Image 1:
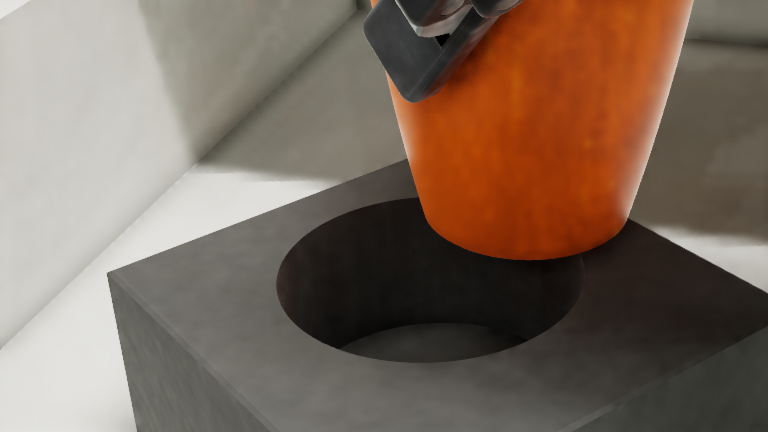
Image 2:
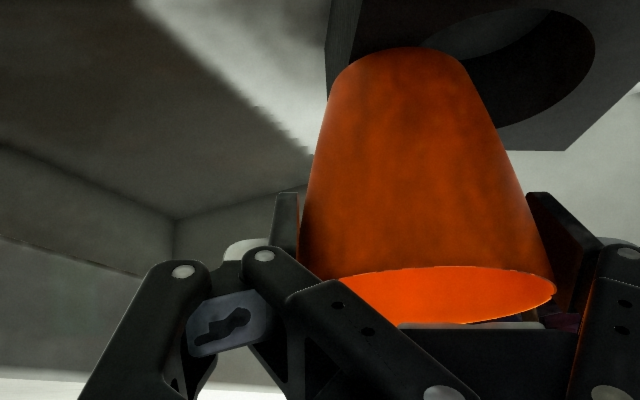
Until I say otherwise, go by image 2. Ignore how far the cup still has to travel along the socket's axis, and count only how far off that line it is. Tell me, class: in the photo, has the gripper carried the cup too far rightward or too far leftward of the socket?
It has carried it too far leftward.
